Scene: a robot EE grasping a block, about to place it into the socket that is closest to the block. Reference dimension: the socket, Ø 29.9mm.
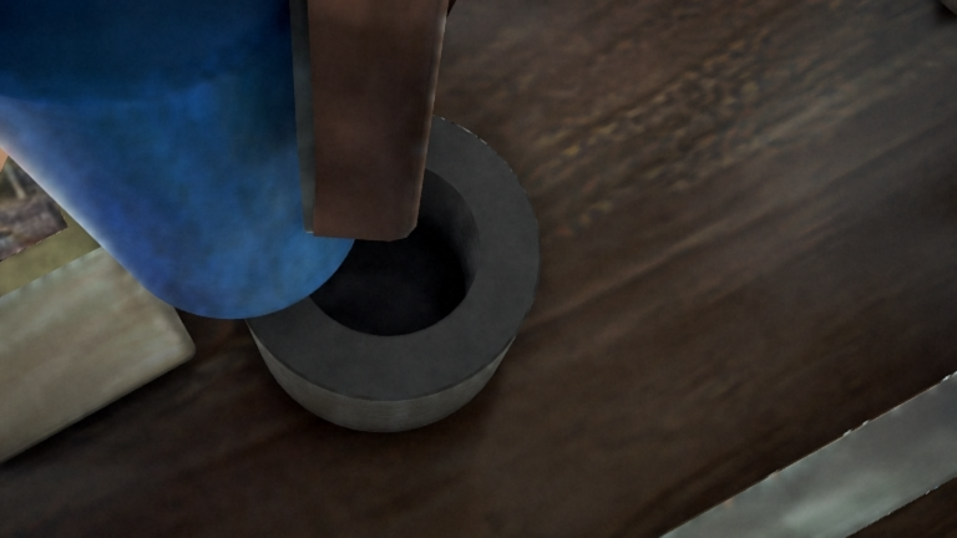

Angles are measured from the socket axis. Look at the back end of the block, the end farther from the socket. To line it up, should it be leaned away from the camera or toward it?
Away
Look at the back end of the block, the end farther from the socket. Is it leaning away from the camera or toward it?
Toward it
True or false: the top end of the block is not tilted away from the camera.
True
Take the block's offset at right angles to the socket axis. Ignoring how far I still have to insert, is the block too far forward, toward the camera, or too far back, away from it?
It's too far forward.
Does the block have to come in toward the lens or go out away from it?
out
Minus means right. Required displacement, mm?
-19.0 mm
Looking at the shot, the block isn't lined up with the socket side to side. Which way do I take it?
Right
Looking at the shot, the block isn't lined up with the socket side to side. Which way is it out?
Left
